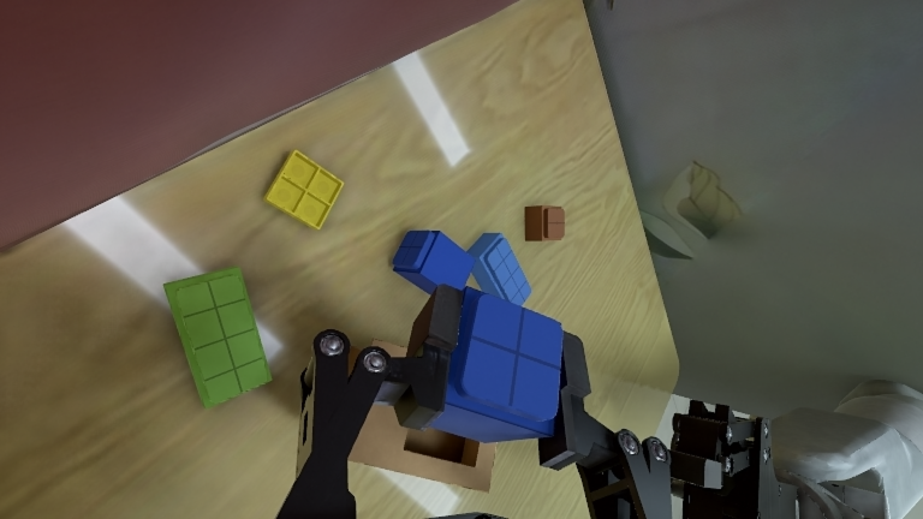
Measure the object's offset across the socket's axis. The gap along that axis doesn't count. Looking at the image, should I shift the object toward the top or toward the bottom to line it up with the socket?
Shift it toward the bottom of the image.
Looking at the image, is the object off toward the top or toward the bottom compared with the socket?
It's off toward the top of the image.
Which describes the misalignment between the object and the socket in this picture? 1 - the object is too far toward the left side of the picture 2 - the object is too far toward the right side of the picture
1
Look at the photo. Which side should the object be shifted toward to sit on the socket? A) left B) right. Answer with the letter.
B
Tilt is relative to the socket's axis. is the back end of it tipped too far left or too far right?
right
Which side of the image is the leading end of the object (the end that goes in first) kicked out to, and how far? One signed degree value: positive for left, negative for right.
8°
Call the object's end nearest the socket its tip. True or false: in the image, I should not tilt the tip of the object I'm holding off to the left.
True
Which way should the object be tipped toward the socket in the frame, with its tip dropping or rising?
rising
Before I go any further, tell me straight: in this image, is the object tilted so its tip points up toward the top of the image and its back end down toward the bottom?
No
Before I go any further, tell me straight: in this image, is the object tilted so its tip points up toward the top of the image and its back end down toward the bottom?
No
